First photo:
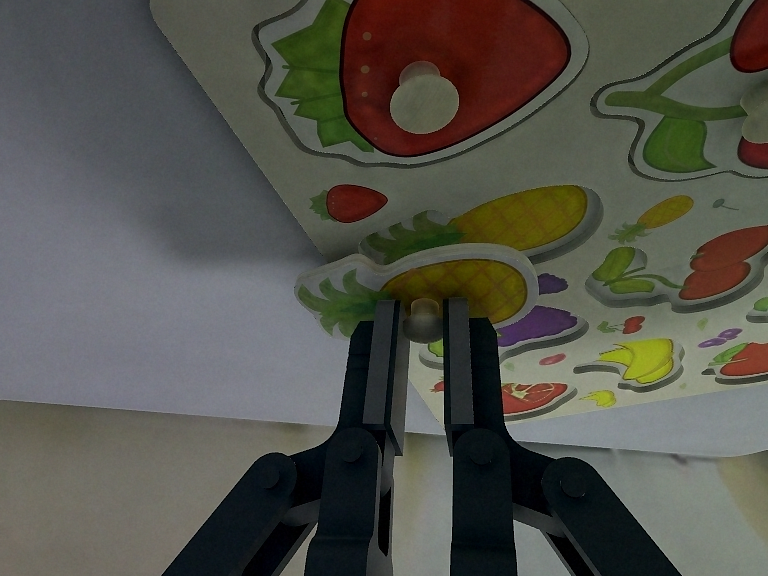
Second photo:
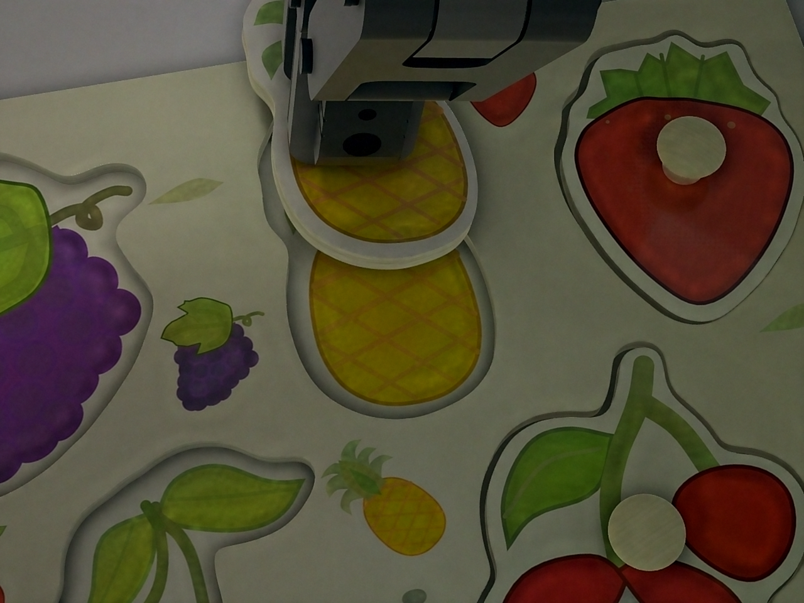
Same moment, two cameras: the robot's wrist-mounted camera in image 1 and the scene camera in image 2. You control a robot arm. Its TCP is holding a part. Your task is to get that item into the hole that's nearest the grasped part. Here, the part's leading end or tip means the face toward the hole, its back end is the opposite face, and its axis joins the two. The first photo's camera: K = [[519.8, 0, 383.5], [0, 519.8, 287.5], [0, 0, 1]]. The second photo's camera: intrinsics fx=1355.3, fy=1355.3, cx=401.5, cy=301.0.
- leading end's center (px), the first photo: (416, 291)
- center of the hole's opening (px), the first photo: (480, 242)
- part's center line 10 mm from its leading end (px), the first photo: (414, 319)
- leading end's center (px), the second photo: (362, 117)
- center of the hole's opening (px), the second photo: (375, 245)
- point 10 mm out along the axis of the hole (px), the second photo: (376, 222)
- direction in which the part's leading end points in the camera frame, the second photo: [-0.16, 0.52, 0.84]
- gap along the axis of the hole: 13 mm
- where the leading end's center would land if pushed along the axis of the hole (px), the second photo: (362, 151)
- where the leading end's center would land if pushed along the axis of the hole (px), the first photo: (411, 254)
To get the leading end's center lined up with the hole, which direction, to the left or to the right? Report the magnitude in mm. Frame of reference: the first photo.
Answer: 21 mm right
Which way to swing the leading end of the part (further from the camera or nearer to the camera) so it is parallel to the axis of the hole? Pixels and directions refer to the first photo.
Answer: nearer
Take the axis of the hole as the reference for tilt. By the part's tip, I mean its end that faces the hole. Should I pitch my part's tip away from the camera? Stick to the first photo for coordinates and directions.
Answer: No.
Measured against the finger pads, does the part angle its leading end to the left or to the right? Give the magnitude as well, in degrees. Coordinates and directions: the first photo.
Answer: 0°
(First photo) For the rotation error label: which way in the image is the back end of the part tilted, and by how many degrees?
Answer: Left, 7°
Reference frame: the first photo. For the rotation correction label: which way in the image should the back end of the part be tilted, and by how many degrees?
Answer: Right, 7°
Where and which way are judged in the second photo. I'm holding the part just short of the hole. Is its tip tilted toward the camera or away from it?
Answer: Toward the camera.
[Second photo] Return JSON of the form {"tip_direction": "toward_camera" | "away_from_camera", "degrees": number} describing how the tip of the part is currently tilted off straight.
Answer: {"tip_direction": "toward_camera", "degrees": 8}
